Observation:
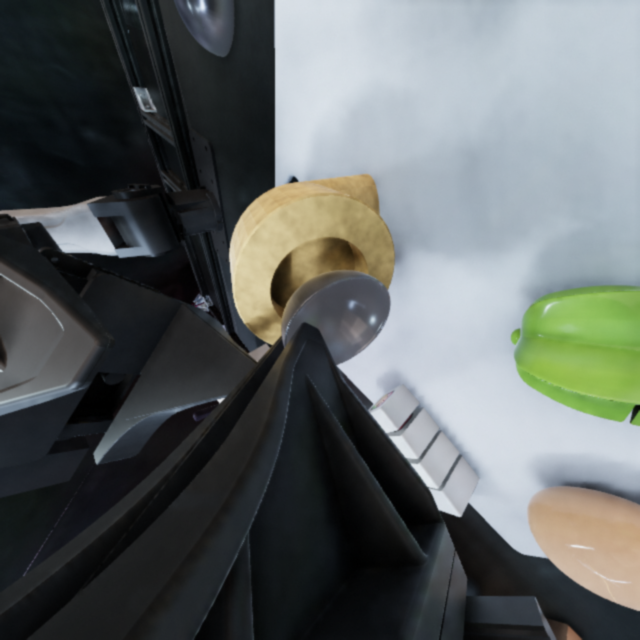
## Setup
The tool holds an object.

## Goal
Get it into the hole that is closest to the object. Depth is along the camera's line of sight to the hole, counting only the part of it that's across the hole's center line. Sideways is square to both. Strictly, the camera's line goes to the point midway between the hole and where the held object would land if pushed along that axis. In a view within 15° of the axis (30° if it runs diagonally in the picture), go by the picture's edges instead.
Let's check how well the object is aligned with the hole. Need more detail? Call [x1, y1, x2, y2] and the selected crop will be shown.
[240, 190, 430, 380]
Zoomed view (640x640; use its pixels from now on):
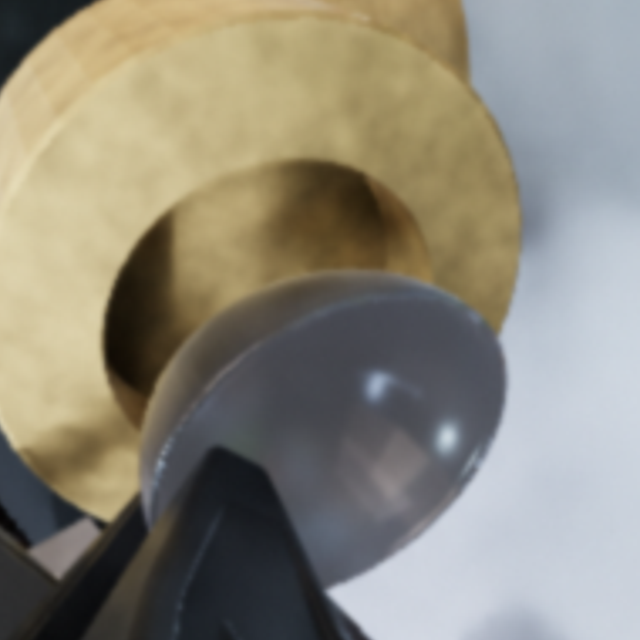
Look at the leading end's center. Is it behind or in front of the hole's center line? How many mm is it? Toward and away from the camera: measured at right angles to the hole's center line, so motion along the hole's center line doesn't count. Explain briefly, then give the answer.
Leading end at (260, 360), hole at (277, 332)
Gap along the axis ≈ 0.7 mm
Pushed straight in, it lands at (258, 357)
Its miss has a component of 9.6 px away from the viewer
Scale that way ≈ 5.28 px/mm
Offset = 9.6 / 5.28 = 1.8 mm
Answer: Behind, 1.8 mm
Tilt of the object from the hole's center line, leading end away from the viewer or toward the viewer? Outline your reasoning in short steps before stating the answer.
If it were straight, the object would be seen about 37° from end-on
It's seen about 42° from end-on
Its tail end leans 42 - 37 = 5° away from the viewer, so its leading end points toward the viewer
Answer: Toward
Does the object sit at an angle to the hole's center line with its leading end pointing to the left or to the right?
Left
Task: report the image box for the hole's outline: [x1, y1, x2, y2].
[101, 158, 432, 466]
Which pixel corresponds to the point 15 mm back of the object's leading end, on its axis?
(303, 418)
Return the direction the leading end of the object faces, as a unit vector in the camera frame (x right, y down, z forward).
[-0.41, -0.61, 0.67]
